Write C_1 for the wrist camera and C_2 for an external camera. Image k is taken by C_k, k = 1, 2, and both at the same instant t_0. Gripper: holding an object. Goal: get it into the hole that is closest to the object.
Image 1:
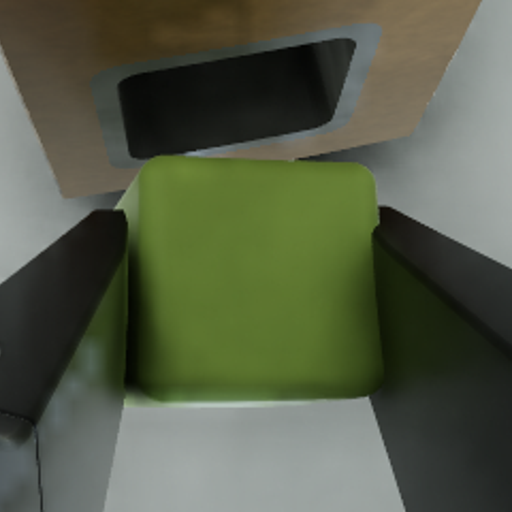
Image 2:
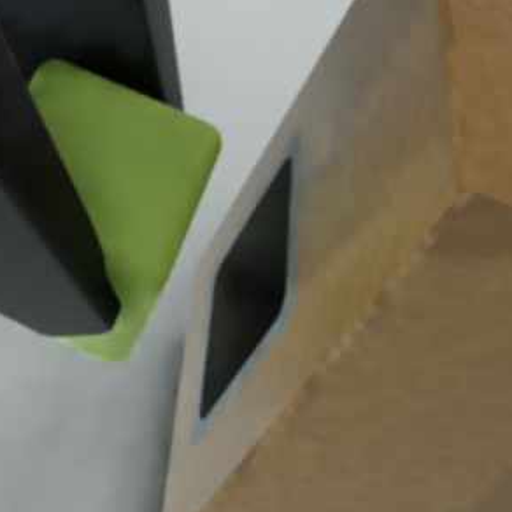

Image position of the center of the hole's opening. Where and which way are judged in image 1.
(235, 105)

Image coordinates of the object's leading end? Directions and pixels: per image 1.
(234, 184)

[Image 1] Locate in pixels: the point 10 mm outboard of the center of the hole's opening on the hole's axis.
(251, 180)

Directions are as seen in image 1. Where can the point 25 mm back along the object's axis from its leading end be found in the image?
(237, 394)

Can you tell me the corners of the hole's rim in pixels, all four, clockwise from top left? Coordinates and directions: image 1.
(114, 77), (360, 33), (330, 125), (130, 162)

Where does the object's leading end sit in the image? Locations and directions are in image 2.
(176, 253)

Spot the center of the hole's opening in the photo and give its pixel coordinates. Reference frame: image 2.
(245, 287)

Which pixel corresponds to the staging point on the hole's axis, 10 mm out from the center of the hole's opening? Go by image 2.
(174, 264)

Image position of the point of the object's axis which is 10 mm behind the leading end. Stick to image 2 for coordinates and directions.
(107, 223)

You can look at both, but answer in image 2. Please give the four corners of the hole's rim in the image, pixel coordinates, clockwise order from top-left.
(292, 147), (285, 308), (197, 428), (215, 272)

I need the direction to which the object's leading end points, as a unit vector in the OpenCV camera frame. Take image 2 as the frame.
[0.92, 0.39, -0.04]

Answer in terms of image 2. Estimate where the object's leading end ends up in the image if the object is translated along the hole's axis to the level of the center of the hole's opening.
(245, 276)

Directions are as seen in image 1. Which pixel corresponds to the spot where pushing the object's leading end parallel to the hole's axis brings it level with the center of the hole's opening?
(218, 108)

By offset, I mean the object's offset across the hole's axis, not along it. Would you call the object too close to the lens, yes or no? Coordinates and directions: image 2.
No

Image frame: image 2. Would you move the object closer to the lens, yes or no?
Yes

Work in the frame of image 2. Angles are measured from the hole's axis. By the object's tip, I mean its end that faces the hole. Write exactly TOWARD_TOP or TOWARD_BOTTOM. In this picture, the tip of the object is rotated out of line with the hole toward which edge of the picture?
TOWARD_BOTTOM

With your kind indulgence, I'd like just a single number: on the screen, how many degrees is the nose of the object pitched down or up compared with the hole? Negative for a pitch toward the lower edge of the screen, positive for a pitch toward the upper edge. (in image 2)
-4.8°

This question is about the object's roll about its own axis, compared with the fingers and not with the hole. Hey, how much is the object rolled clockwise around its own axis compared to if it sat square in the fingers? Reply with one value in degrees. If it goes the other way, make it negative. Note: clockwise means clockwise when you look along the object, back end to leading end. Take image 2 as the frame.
10.6

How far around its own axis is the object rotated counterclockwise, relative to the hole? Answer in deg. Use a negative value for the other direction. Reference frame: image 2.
-12.8

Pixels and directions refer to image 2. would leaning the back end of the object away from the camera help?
no

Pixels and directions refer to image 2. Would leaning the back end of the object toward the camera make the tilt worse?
No

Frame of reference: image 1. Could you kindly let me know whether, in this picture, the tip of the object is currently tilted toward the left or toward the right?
The tip is tilted toward the right.

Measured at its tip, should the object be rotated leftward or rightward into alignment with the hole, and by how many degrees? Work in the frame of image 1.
Leftward, 10.1°
